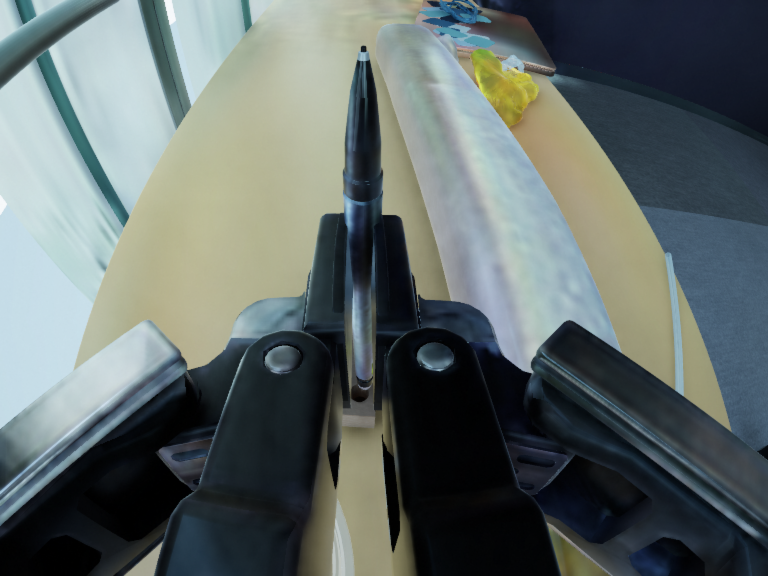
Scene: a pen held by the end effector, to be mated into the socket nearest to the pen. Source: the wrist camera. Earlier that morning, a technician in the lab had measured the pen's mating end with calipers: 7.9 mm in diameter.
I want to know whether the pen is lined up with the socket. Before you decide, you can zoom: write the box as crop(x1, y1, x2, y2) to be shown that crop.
crop(310, 320, 410, 420)
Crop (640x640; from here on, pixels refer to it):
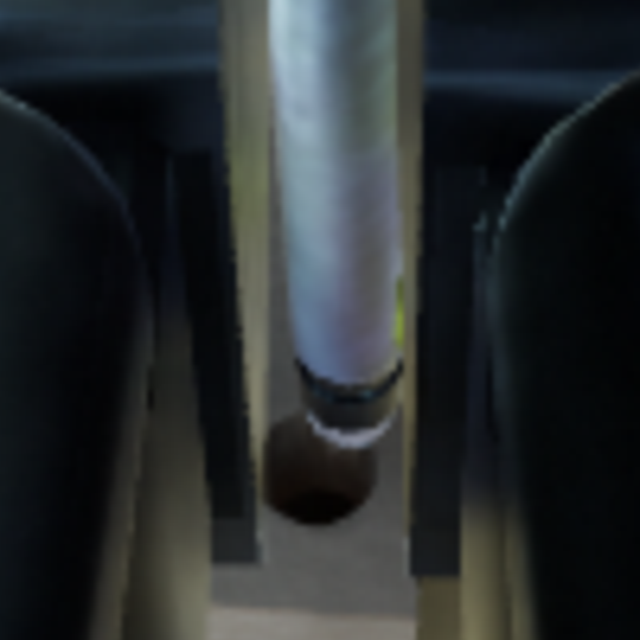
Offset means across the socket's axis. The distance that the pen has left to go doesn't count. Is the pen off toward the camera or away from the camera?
away from the camera
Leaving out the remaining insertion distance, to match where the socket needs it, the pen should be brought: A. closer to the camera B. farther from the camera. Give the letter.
A
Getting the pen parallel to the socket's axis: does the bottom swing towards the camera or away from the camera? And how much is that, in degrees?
Towards, 0.9°
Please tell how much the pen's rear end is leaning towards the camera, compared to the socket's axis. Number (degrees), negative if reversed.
0.9
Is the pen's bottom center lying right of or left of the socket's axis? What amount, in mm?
Right, 2.8 mm
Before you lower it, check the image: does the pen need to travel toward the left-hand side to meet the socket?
Yes
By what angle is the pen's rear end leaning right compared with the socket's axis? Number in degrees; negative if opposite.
-0.3
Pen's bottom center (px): (351, 407)
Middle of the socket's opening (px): (314, 467)
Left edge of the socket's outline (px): (252, 469)
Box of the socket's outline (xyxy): [254, 409, 375, 526]
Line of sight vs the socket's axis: 17.5°
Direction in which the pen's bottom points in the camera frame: [-0.04, 0.54, 0.84]
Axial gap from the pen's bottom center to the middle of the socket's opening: 3.0 mm
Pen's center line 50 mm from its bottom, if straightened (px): (348, 109)
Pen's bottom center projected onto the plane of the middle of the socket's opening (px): (351, 419)
